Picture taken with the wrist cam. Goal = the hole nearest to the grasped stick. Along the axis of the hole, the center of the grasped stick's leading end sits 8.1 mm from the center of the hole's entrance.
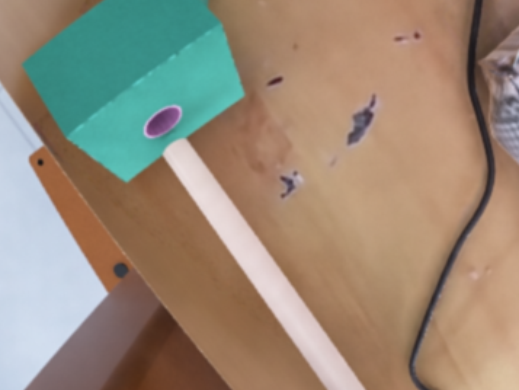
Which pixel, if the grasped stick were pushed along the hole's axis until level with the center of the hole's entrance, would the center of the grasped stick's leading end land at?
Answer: x=164, y=132

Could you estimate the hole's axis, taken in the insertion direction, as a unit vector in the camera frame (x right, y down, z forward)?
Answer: [-0.58, -0.80, 0.12]

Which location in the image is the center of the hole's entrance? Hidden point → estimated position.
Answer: x=163, y=121

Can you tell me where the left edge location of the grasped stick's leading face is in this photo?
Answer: x=163, y=156

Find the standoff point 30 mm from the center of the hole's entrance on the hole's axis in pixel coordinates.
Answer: x=207, y=182

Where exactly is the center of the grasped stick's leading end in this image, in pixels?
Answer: x=175, y=147

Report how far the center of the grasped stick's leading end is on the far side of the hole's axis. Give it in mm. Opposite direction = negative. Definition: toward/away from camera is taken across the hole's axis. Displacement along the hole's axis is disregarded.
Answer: +7

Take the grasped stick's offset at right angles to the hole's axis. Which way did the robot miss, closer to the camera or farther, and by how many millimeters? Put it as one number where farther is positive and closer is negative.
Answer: +7 mm

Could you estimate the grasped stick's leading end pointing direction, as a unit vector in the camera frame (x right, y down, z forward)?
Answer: [-0.57, -0.81, 0.14]

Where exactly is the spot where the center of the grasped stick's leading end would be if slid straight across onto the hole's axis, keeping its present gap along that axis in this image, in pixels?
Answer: x=174, y=137

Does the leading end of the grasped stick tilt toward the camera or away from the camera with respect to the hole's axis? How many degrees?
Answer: Away, 1°

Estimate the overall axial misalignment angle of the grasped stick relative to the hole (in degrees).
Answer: 1°
